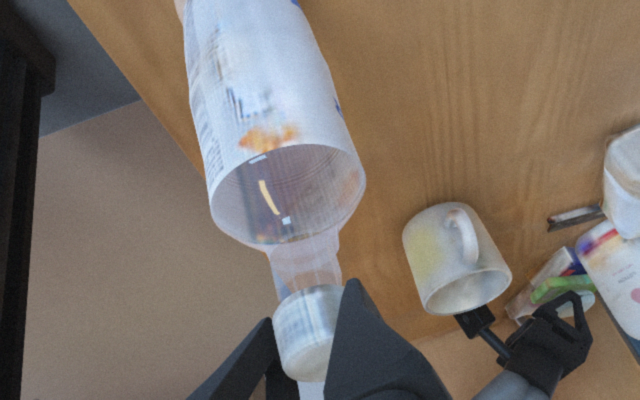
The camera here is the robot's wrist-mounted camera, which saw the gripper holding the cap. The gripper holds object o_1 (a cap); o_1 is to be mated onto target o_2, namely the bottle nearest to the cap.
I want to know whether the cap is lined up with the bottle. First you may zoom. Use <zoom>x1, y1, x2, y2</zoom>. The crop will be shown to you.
<zoom>230, 210, 410, 390</zoom>
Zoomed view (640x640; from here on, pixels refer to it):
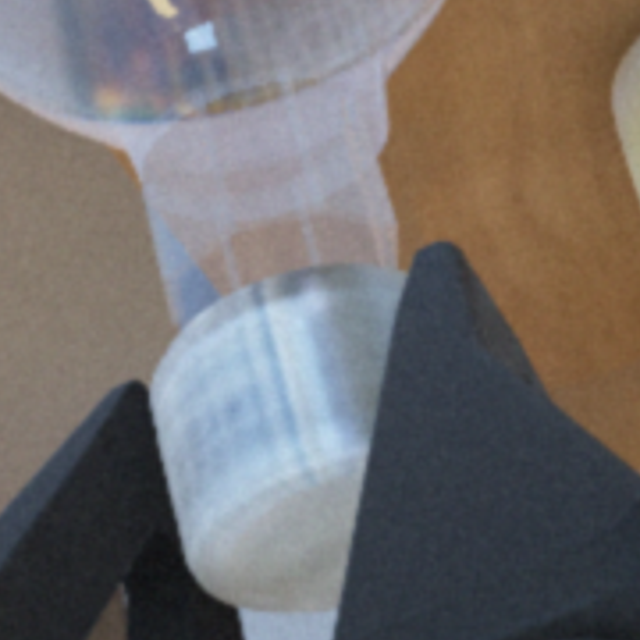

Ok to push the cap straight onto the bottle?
No. Tilt the cap's tail end 7° further from the camera, pivoting on its leading end. Move the cap 1.6 mm further from the camera. Then guide it straight on.

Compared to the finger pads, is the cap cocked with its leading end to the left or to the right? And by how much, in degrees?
2° left
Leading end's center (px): [304, 348]
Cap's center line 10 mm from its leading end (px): [329, 443]
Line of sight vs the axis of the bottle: 63°
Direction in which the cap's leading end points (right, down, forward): [-0.23, -0.70, 0.67]
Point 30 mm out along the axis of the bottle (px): [363, 577]
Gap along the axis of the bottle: 8.7 mm
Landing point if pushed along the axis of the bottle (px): [282, 266]
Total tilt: 7°
